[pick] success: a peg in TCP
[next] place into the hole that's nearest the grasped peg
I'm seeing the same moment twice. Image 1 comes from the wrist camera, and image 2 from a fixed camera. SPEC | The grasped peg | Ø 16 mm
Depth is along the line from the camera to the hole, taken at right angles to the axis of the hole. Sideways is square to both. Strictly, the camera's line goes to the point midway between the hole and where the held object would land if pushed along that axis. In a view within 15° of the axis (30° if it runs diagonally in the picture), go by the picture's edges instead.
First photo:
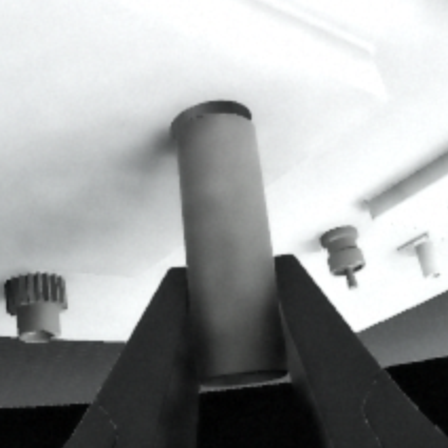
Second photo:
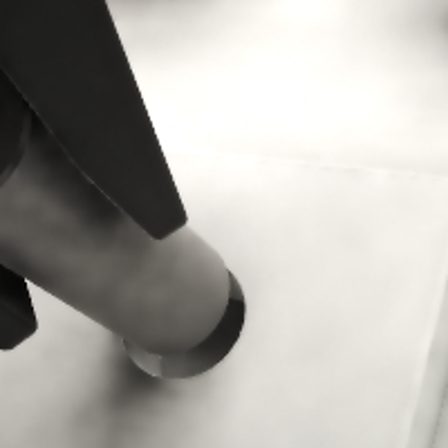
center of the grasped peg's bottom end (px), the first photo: (215, 131)
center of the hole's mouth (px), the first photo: (210, 124)
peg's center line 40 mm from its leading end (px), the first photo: (237, 329)
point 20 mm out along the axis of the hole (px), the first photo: (230, 212)
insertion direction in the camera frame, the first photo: [-0.20, -0.85, 0.48]
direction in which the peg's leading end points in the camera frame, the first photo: [-0.11, -0.89, 0.44]
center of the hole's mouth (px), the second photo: (182, 316)
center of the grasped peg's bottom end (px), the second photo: (172, 295)
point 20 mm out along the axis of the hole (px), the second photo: (121, 250)
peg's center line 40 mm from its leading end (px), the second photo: (7, 173)
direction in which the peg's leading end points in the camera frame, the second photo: [0.41, 0.31, 0.86]
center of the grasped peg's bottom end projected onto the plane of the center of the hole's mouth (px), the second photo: (180, 304)
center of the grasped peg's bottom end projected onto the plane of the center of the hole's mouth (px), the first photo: (212, 120)
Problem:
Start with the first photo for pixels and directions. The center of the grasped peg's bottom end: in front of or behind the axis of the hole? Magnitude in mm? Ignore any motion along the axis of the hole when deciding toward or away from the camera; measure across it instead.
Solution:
in front, 1.7 mm
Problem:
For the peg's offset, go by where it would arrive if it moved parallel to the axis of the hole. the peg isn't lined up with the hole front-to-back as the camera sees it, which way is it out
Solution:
forward, toward the camera
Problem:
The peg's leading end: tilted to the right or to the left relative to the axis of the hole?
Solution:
right
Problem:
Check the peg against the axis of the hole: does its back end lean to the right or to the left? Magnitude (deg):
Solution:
left, 6 deg
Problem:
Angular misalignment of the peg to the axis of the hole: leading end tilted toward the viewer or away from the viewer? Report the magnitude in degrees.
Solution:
toward, 3 deg
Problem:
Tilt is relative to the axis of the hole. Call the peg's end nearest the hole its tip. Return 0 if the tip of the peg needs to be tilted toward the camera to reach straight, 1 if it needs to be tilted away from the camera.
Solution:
1
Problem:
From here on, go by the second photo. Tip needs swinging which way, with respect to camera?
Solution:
Toward the camera.
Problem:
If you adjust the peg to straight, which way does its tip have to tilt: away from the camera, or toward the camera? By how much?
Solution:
Toward the camera, 2 degrees
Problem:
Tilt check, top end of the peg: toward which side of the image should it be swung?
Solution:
Right
